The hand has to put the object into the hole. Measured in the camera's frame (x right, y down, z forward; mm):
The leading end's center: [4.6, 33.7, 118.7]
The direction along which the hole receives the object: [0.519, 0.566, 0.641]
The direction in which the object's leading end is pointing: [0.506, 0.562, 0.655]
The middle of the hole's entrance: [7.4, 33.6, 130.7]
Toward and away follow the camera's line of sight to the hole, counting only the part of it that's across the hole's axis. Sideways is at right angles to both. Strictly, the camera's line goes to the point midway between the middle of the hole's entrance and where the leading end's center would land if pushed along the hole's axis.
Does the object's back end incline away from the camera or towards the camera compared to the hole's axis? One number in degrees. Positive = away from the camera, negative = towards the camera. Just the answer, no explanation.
-1.1
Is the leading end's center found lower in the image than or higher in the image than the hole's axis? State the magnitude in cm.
0.4 cm lower
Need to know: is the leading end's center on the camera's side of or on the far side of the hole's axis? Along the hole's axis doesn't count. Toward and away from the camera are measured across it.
camera's side
